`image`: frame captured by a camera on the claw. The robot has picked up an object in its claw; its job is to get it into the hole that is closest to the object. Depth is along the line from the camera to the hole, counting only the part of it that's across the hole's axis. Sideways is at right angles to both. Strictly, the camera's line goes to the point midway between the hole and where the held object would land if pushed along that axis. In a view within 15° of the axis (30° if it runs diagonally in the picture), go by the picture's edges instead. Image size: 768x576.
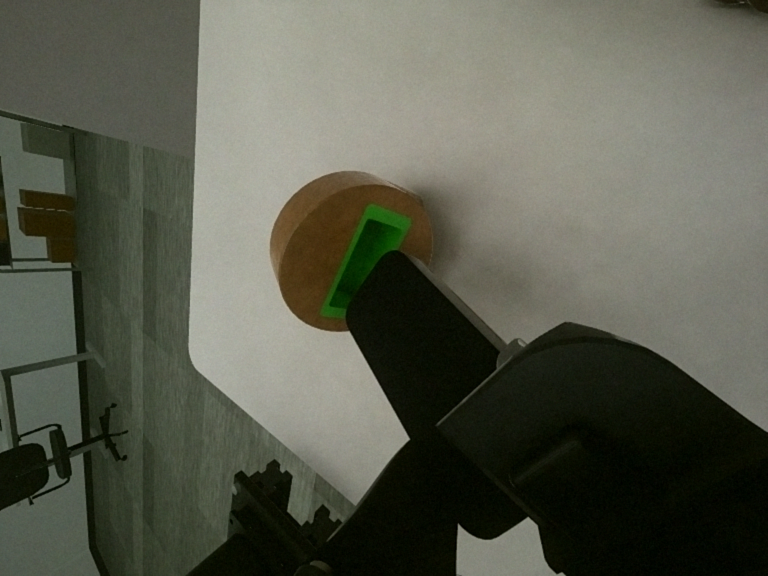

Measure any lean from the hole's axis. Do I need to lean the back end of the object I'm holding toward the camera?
Yes.
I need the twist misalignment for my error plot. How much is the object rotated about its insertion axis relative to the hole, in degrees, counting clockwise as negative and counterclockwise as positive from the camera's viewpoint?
-8°
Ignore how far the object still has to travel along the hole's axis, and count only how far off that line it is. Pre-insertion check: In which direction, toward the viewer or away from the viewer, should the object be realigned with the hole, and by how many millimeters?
Toward the viewer, 5 mm
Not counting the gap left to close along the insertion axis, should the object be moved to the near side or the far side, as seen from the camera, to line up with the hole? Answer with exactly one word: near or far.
near
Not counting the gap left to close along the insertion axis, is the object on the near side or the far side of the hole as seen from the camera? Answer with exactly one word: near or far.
far
